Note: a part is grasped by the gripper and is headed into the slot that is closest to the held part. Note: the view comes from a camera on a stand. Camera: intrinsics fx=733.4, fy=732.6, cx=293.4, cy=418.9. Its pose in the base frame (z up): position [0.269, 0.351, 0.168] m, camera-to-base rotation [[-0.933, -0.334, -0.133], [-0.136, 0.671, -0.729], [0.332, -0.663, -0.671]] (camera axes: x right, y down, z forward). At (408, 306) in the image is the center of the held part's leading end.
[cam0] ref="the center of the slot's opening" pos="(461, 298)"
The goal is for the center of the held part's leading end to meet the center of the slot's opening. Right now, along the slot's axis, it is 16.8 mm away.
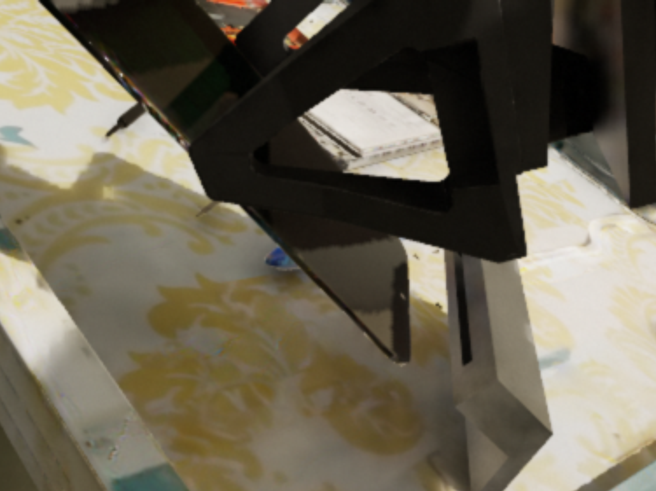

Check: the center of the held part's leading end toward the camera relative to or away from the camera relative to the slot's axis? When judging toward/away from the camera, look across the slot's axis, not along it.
Toward

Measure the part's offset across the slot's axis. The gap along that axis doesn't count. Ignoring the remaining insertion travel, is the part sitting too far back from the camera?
No.

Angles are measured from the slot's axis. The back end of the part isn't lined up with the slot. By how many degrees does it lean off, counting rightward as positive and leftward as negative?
+3°

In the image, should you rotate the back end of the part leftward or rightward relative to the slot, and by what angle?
Leftward, 3°

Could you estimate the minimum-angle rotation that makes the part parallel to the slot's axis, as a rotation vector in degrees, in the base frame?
[1, 4, -1]

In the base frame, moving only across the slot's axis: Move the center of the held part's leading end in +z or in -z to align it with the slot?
+z

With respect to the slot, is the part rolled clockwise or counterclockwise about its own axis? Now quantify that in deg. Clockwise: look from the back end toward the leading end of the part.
0°

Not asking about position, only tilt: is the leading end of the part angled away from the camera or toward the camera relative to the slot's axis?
Away

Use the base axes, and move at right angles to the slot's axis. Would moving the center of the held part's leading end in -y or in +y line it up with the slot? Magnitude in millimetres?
-y, 13.9 mm

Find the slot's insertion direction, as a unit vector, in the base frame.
[-0.91, -0.02, -0.42]
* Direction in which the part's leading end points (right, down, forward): [0.66, 0.58, 0.47]
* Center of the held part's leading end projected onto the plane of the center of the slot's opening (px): (439, 336)
